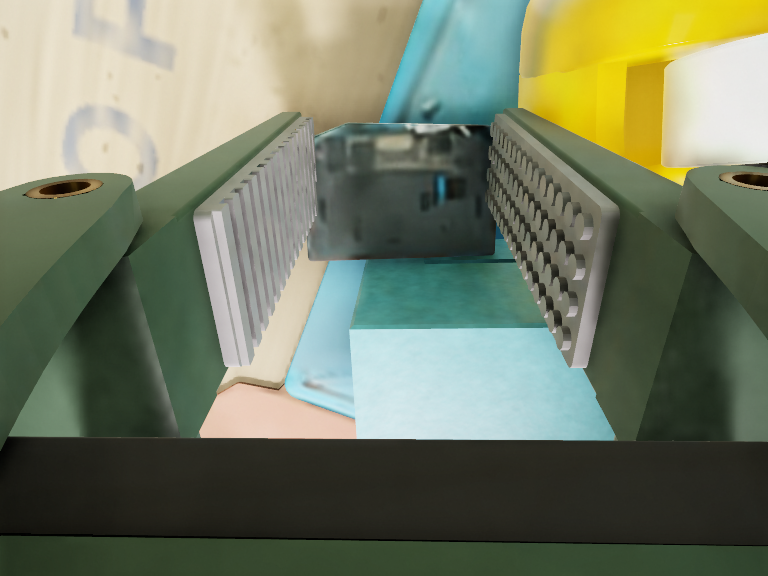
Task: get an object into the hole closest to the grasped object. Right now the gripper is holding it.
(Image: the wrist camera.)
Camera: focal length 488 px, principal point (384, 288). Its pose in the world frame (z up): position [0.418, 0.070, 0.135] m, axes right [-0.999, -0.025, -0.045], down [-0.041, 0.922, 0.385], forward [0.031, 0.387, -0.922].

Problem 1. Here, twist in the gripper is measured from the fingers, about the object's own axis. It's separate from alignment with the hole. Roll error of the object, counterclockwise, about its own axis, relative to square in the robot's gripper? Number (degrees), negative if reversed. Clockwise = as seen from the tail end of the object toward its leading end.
7
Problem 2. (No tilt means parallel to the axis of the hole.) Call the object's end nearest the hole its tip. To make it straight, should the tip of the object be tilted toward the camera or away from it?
The tip should be tilted 6° away from the camera.
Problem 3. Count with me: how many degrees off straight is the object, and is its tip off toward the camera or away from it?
6 degrees, toward the camera.
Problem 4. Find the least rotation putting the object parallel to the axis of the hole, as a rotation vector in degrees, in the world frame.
[-6, 0, 0]
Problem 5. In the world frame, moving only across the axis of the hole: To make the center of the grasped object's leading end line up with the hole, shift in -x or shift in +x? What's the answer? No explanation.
-x
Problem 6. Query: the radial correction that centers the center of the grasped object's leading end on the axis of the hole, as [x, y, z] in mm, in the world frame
[-29.9, -1.8, 2.0]
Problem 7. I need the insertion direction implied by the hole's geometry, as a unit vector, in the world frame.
[-0.06, 1.00, 0.00]
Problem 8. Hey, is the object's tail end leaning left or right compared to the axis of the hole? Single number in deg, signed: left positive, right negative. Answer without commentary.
0
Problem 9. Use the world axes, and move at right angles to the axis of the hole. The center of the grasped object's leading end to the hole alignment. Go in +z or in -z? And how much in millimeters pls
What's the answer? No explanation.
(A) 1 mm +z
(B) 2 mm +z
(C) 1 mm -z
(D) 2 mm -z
B
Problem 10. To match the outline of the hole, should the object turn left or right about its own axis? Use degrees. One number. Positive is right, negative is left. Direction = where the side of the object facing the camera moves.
-8
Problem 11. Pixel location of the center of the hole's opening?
(522, 260)
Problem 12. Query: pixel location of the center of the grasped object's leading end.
(402, 258)
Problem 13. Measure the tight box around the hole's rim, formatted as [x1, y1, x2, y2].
[423, 257, 624, 264]
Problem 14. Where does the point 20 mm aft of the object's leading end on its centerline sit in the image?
(401, 178)
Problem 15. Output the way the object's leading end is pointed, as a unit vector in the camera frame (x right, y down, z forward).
[0.02, 0.96, 0.29]
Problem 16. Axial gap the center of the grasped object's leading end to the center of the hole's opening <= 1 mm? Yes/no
Yes
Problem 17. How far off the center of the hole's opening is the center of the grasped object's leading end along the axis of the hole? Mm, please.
0 mm
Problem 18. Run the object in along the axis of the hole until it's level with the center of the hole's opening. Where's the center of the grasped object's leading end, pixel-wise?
(402, 260)
